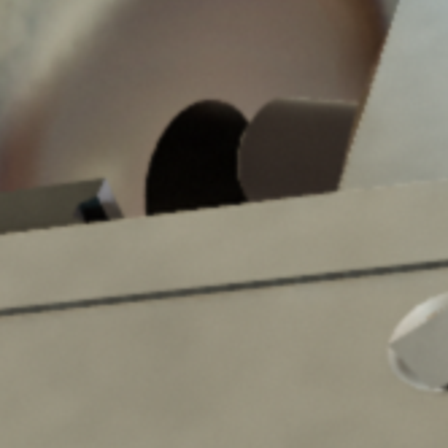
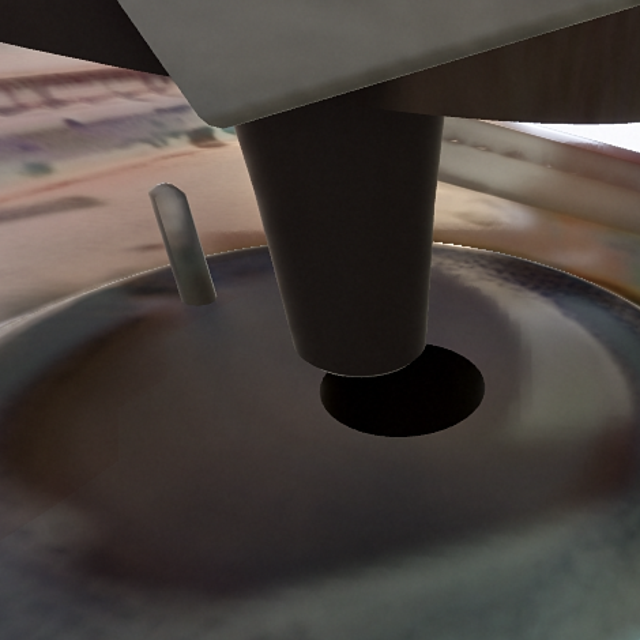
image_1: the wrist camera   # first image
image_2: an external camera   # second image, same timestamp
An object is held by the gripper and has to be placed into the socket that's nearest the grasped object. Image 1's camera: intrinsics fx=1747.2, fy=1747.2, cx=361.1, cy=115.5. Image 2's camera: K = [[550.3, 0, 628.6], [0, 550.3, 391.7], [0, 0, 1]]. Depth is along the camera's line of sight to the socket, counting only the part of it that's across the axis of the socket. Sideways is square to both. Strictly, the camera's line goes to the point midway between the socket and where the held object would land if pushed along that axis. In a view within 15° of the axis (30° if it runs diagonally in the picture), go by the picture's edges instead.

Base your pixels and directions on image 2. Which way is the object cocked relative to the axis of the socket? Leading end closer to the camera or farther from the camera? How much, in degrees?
0 degrees
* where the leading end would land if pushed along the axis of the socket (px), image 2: (368, 397)
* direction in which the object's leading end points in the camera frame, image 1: [-0.79, -0.12, 0.60]
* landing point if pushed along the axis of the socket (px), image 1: (222, 147)
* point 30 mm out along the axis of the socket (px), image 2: (395, 165)
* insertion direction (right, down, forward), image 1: [-0.80, -0.11, 0.60]
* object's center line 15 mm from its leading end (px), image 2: (353, 230)
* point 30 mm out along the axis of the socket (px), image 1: (401, 219)
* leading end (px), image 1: (274, 156)
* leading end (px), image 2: (363, 345)
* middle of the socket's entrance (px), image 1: (205, 185)
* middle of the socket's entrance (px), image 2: (406, 385)
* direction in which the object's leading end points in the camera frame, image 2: [-0.21, 0.78, 0.58]
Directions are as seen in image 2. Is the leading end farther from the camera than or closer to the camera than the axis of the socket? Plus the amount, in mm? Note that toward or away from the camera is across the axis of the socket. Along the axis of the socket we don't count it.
2.2 mm closer
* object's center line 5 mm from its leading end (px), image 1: (305, 161)
